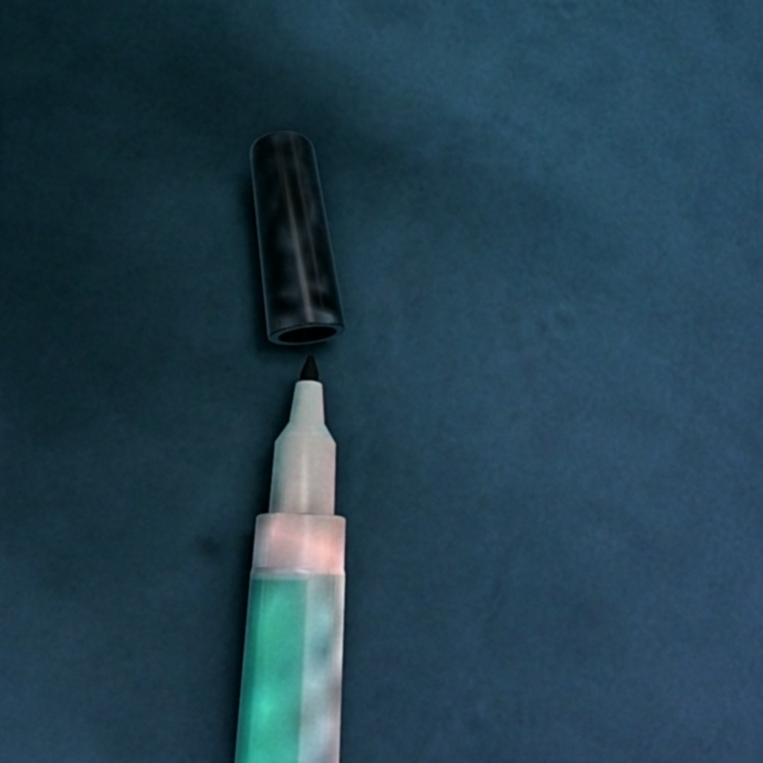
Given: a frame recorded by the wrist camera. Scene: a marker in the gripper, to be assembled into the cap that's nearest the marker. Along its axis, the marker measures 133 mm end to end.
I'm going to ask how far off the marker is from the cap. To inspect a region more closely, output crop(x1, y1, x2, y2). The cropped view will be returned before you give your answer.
crop(190, 310, 390, 510)
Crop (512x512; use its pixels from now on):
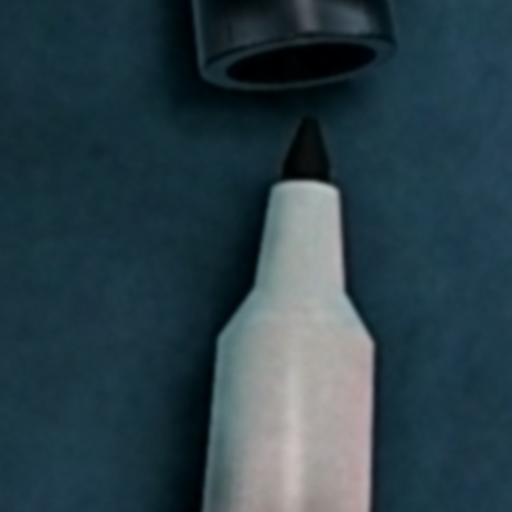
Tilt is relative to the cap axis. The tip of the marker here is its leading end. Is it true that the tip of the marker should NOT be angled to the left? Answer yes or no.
no
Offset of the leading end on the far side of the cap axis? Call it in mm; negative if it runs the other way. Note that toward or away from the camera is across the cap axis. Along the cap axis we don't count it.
-2.3
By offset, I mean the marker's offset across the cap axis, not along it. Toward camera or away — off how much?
2.3 mm toward the camera.
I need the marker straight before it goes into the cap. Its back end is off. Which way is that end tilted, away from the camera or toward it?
Toward the camera.
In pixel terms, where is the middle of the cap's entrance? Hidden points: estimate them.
(301, 63)
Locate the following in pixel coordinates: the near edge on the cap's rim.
(299, 44)
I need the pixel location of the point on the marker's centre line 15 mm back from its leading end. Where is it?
(298, 303)
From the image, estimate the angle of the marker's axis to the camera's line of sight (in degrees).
68.7
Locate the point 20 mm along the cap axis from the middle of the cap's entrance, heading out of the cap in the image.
(335, 305)
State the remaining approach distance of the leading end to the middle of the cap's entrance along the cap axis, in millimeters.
5.3 mm
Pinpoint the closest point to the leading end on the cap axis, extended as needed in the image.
(310, 126)
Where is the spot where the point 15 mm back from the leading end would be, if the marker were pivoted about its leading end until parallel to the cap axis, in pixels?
(335, 306)
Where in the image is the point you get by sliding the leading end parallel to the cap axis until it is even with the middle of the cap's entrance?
(300, 56)
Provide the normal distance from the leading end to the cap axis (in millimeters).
2.3
